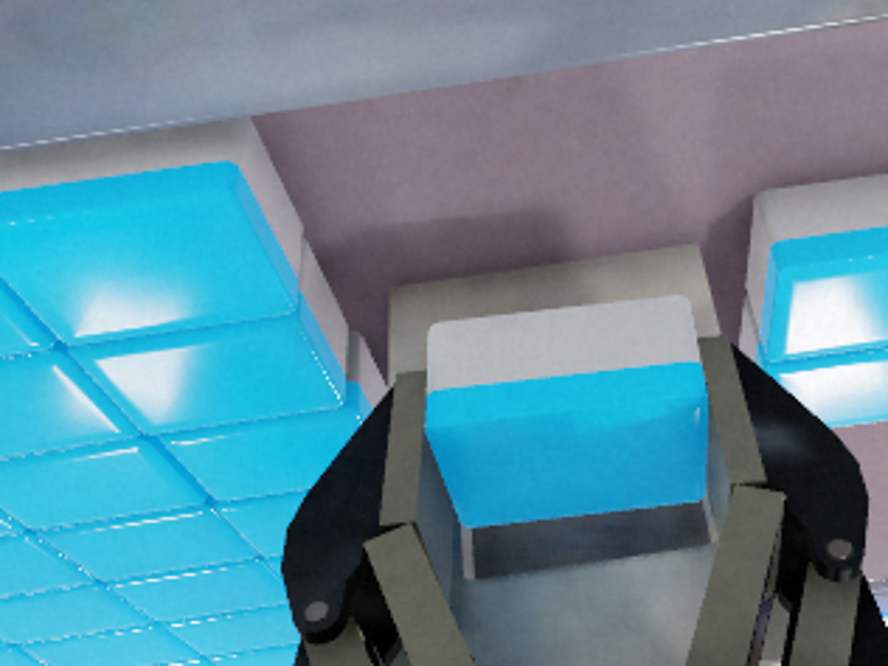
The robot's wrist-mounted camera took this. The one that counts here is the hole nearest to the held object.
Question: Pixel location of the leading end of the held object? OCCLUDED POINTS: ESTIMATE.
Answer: [579, 464]

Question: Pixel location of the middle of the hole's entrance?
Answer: [583, 502]

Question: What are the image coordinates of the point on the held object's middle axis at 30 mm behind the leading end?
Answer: [565, 378]

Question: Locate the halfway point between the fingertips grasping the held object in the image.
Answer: [568, 393]

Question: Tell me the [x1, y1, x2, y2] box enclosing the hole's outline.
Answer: [458, 428, 718, 582]

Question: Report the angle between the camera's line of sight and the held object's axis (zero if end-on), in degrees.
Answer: 34°

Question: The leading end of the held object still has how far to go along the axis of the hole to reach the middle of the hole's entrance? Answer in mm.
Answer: 2 mm

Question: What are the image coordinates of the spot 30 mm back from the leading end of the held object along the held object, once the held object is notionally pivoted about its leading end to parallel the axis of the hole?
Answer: [564, 385]

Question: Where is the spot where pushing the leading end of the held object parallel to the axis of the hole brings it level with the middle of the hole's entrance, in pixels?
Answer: [580, 470]

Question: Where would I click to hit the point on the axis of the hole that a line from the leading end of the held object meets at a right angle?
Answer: [582, 497]

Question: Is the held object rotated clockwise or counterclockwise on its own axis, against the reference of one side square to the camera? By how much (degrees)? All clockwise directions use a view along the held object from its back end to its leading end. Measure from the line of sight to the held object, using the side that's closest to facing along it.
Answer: Clockwise, 4°

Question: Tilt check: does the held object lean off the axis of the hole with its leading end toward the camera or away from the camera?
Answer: Toward

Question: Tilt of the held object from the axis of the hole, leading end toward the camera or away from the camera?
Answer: Toward

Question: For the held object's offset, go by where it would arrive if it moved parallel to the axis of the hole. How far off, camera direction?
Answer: 8 mm too far from the camera.

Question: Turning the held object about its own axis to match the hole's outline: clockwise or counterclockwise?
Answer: Counterclockwise
